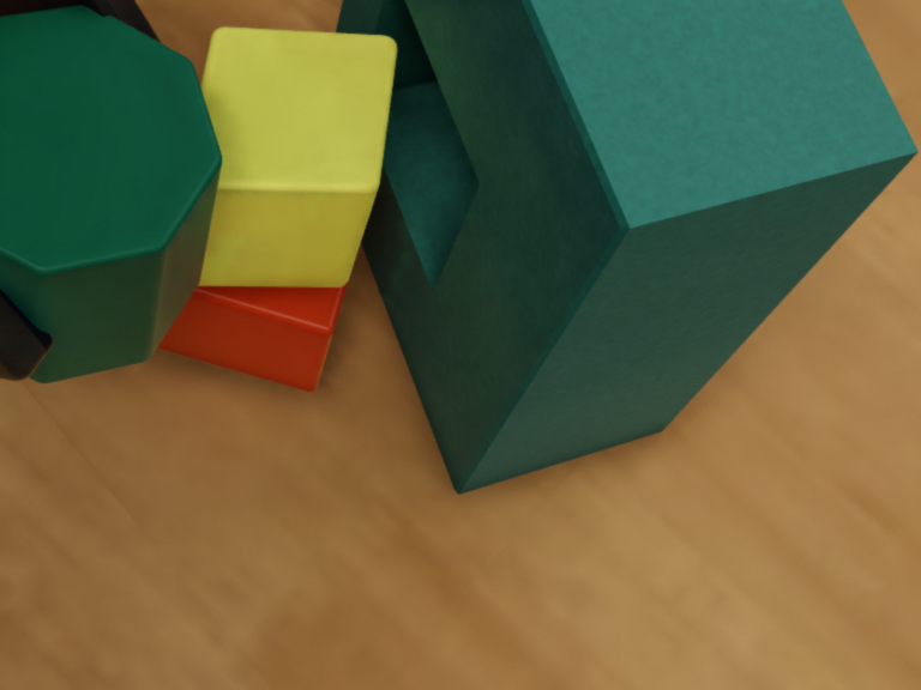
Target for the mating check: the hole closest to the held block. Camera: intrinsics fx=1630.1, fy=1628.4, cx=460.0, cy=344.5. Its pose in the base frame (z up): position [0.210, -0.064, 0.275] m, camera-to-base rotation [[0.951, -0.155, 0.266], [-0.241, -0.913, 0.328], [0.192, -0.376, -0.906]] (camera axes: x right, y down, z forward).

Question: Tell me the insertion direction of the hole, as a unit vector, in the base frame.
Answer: [0.99, 0.11, 0.00]
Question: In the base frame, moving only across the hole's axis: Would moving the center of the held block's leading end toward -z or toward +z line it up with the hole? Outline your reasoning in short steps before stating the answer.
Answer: Move toward the bottom of the picture ≈ 1.7 mm, along [0.10, -0.89, -0.44]
Move further from the camera ≈ 20.8 mm, along [-0.05, 0.44, -0.90]
z: 1.7 × -0.44 + 20.8 × -0.9 = -19.5 mm
=> -z
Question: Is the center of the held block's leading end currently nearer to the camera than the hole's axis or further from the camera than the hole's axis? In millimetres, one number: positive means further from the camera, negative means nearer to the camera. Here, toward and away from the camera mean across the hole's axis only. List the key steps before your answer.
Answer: Leading end at [197, 177], hole at [413, 138]
Gap along the axis ≈ 39.0 mm
Pushed straight in, it lands at [452, 117]
Its miss has a component of 42.9 px nearer to the camera
Scale that way ≈ 2.06 px/mm
Offset = 42.9 / 2.06 = 20.8 mm
=> -20.8
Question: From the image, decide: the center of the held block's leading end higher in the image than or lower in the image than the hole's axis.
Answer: higher
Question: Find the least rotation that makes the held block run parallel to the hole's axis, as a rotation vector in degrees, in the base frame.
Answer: [0, -2, 2]
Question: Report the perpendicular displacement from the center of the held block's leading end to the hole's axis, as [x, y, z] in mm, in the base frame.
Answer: [-0.9, 7.6, -19.4]
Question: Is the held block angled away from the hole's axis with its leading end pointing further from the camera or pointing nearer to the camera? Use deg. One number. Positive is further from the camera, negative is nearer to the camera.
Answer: 1
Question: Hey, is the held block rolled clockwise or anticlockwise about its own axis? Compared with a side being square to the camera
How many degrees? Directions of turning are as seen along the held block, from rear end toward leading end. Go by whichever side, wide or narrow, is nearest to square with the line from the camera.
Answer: 27° anticlockwise
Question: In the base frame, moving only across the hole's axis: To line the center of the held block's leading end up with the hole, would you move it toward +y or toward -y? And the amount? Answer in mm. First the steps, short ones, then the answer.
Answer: Move toward the bottom of the picture ≈ 1.7 mm, along [0.10, -0.89, -0.44]
Move further from the camera ≈ 20.8 mm, along [-0.05, 0.44, -0.90]
y: 1.7 × -0.89 + 20.8 × 0.44 = 7.6 mm
=> 7.6 mm +y
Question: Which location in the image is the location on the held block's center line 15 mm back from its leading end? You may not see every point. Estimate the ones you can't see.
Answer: [91, 196]
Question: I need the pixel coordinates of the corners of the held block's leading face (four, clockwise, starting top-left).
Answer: [190, 48], [227, 168], [204, 291], [172, 184]
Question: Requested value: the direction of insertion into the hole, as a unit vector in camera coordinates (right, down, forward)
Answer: [0.92, -0.26, 0.30]
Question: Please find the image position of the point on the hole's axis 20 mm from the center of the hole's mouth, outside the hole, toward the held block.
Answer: [294, 166]
